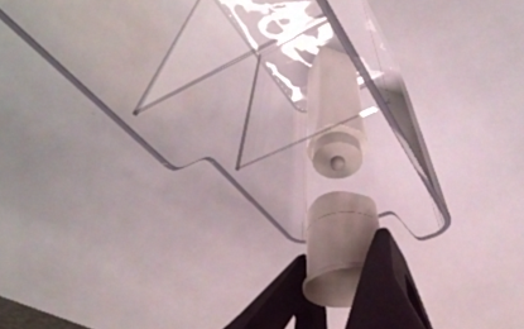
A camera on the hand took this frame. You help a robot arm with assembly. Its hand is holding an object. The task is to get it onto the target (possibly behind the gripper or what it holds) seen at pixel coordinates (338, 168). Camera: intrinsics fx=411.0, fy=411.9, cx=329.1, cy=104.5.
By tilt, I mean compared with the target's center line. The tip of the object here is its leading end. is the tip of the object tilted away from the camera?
no

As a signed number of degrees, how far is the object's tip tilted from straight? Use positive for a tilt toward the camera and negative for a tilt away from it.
+5.9°

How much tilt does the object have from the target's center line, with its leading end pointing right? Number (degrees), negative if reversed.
-0.9

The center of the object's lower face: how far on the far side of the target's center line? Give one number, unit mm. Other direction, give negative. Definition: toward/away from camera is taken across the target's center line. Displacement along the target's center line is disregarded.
3

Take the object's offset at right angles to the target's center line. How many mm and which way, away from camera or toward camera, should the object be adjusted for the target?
3 mm toward the camera.

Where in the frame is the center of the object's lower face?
(341, 211)

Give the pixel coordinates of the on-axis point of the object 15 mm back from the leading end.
(345, 253)

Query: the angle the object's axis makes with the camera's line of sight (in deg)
57.1

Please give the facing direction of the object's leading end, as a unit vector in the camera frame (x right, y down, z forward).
[-0.06, -0.67, 0.74]

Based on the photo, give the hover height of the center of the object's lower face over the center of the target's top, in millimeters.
18

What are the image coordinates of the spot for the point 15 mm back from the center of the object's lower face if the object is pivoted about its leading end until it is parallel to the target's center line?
(344, 250)

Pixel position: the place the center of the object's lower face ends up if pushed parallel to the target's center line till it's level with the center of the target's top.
(338, 173)
